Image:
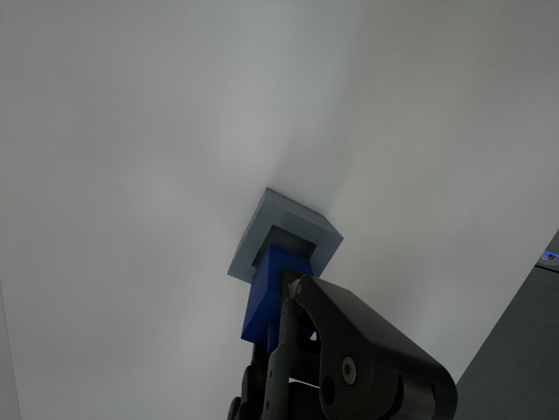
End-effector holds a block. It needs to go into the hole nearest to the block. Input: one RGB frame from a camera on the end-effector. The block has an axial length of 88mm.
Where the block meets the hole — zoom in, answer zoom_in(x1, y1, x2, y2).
zoom_in(220, 210, 370, 360)
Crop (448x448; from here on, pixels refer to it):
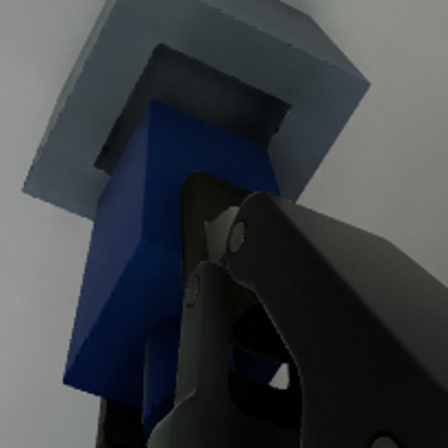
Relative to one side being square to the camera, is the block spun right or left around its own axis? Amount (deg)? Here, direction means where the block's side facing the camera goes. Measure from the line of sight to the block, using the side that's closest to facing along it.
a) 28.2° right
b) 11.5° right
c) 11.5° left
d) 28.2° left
a
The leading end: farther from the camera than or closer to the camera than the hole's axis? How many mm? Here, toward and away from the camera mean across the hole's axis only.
14.2 mm farther
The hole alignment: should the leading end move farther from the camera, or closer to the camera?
closer
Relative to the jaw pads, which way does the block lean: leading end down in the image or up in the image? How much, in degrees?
Can't tell exactly from this view: probably between 35.0° up and 18.0° down. I'd look again from closer, or from another side.
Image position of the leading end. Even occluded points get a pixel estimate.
(181, 175)
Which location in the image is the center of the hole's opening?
(191, 136)
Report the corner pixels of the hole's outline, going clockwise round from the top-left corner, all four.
(158, 42), (292, 105), (221, 222), (92, 167)
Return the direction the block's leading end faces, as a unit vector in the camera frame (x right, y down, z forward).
[-0.02, -0.27, 0.96]
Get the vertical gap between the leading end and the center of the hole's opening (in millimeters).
0.7
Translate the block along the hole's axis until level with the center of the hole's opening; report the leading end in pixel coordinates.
(181, 174)
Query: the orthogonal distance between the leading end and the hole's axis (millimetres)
15.0
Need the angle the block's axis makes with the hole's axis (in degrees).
1.1
